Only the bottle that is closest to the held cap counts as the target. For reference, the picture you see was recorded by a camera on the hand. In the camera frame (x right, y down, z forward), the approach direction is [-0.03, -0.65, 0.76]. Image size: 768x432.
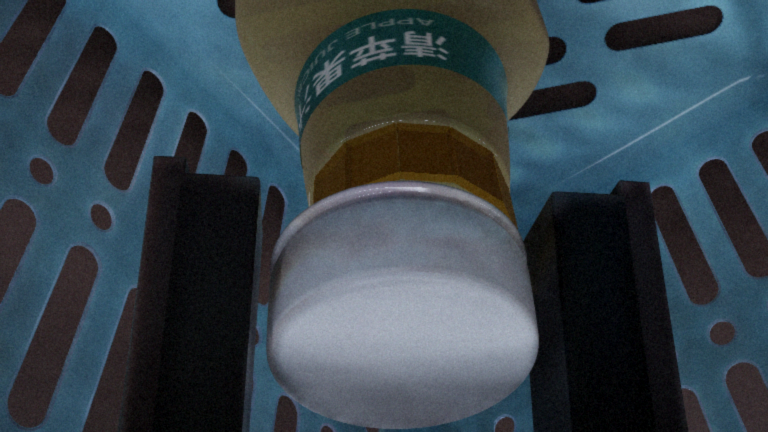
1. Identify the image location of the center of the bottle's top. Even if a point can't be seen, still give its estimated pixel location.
(413, 254)
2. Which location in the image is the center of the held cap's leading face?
(398, 269)
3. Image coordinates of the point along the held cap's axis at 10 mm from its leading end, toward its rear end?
(401, 322)
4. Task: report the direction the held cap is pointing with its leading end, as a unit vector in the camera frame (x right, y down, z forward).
[-0.03, -0.72, 0.69]
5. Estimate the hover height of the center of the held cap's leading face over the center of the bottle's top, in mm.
3.2 mm
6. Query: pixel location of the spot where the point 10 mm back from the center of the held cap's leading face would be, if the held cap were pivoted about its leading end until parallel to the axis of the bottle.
(401, 318)
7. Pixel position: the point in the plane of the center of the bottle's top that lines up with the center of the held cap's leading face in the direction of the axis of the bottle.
(397, 255)
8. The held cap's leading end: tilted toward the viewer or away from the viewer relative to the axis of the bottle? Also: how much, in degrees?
Toward, 6°
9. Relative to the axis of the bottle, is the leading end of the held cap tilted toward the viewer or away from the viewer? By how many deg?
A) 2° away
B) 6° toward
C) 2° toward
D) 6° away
B
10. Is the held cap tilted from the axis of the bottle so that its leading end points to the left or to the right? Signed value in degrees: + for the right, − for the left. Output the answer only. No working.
1
